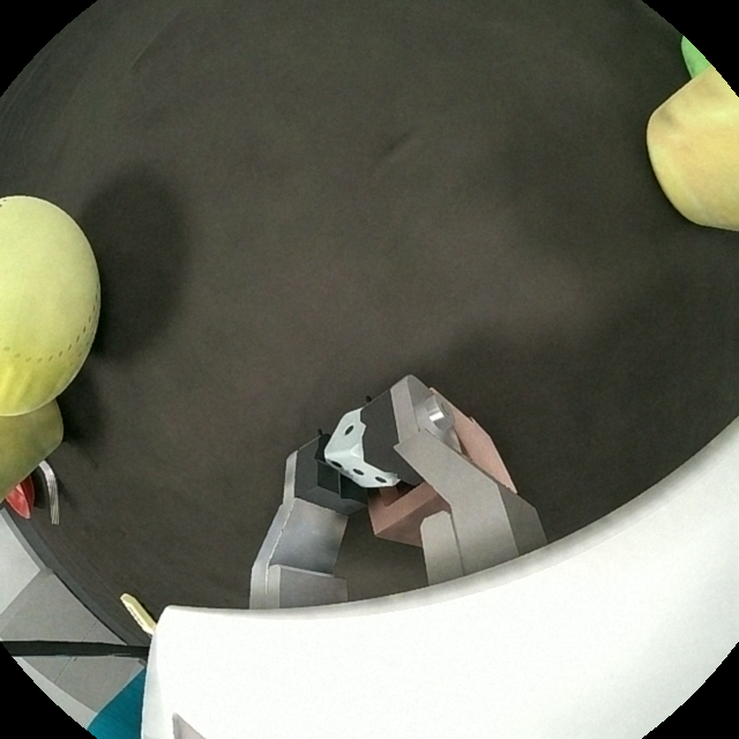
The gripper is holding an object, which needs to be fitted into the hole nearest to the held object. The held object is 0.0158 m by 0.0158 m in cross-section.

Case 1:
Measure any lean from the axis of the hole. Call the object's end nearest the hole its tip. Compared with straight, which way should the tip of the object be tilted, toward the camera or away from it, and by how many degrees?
Away from the camera, 10°
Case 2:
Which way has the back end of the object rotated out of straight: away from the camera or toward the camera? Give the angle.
Away from the camera, 10°
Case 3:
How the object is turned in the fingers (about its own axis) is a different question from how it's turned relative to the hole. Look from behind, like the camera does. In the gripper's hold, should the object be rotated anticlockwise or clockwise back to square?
It should be rotated anticlockwise by 23 degrees.
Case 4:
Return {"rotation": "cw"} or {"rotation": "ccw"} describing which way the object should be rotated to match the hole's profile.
{"rotation": "ccw"}
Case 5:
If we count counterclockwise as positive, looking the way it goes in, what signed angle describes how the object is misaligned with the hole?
-33°
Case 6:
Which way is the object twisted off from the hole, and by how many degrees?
Clockwise, 33°
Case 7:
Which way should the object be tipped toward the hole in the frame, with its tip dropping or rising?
rising
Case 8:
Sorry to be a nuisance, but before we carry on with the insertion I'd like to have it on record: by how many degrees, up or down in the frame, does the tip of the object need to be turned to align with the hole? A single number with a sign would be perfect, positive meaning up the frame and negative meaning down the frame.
+10°
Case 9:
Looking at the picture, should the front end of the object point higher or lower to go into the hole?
higher
